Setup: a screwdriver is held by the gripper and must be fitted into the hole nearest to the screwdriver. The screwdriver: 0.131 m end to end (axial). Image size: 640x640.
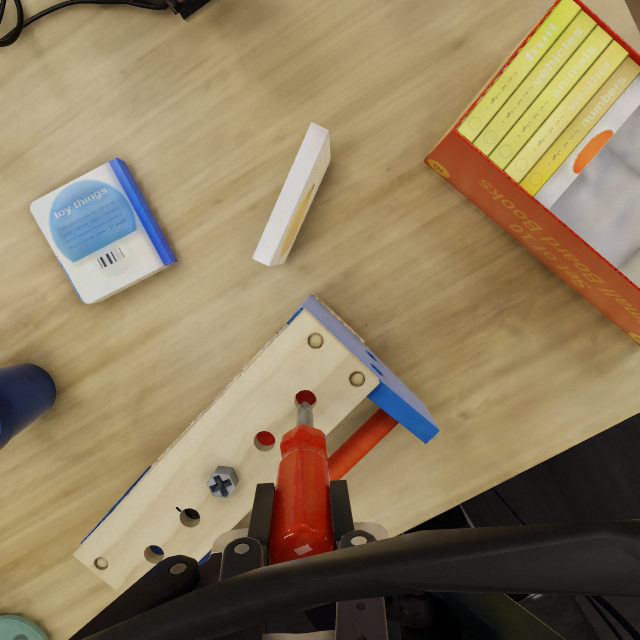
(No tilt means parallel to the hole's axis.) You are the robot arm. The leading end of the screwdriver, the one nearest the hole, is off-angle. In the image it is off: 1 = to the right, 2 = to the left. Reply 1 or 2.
2

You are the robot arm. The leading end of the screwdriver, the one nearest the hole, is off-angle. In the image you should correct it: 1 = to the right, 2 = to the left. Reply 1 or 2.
1

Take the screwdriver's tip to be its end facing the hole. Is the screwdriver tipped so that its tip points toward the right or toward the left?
Its tip points toward the left.

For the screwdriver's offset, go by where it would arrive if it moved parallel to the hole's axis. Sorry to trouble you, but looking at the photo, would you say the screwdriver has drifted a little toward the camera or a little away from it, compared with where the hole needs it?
toward

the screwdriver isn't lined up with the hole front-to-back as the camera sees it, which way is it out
forward, toward the camera

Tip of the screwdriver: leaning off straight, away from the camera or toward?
Toward

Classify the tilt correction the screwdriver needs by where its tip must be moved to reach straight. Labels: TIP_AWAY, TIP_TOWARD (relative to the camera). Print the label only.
TIP_AWAY

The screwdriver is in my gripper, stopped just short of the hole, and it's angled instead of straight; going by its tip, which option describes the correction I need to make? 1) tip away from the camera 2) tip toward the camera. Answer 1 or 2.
1
